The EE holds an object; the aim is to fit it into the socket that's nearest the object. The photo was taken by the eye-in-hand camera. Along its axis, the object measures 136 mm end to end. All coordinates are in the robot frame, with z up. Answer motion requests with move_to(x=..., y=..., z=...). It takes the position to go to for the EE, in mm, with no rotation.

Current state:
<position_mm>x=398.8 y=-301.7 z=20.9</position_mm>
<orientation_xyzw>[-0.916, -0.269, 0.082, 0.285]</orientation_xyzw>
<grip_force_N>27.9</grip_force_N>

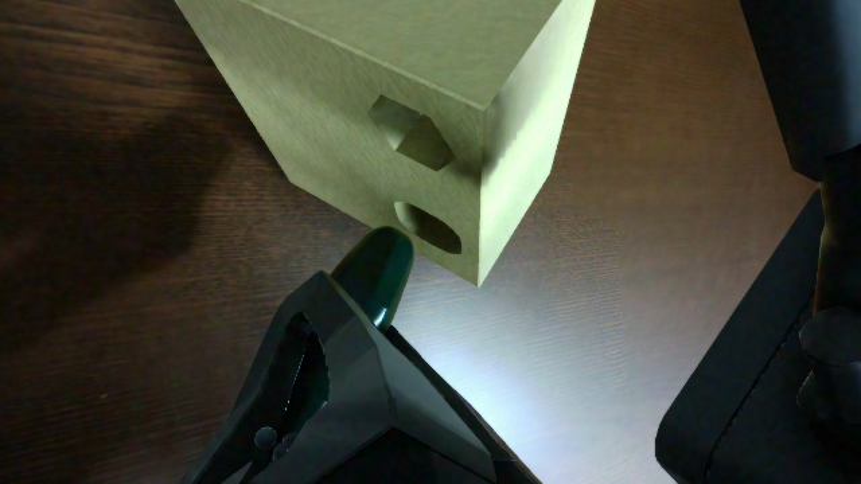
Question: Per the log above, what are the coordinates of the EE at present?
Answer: x=398.8 y=-301.7 z=20.9
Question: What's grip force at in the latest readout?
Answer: 27.9 N
